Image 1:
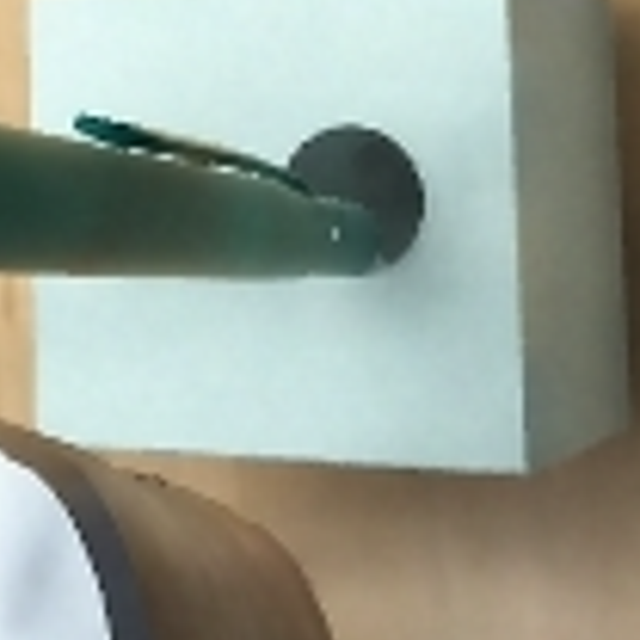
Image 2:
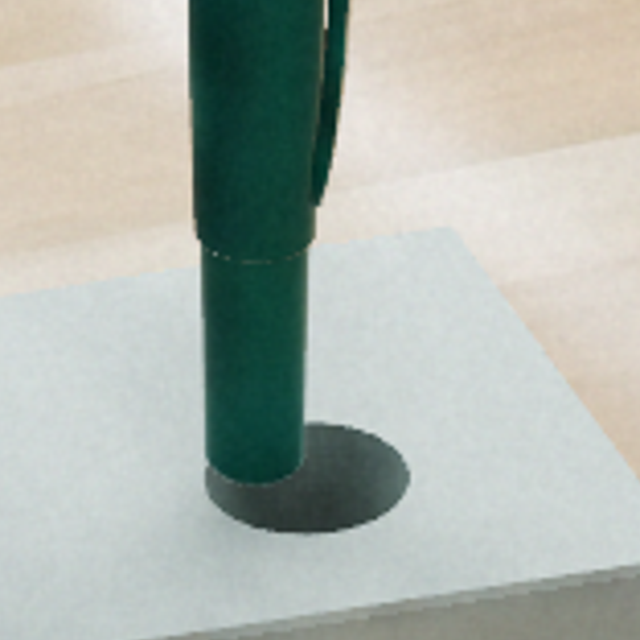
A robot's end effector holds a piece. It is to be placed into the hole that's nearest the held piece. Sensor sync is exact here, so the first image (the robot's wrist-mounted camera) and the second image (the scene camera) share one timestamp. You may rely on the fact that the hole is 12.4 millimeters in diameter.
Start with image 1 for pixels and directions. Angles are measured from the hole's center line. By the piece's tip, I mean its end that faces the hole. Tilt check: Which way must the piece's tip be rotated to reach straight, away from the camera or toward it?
The tip must be rotated 4° toward the camera.
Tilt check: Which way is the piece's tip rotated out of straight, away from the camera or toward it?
The tip is rotated 4° away from the camera.
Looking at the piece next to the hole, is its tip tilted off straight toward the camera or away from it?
Its tip is tilted off away from the camera.
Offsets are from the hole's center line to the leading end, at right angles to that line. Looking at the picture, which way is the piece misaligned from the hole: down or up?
Down
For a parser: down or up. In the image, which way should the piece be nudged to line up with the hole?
up
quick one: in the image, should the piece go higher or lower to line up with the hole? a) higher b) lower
a
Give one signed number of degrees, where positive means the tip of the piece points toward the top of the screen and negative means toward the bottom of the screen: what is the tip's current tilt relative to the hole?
-4
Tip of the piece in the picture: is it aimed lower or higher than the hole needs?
lower
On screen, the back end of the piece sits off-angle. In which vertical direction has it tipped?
Up
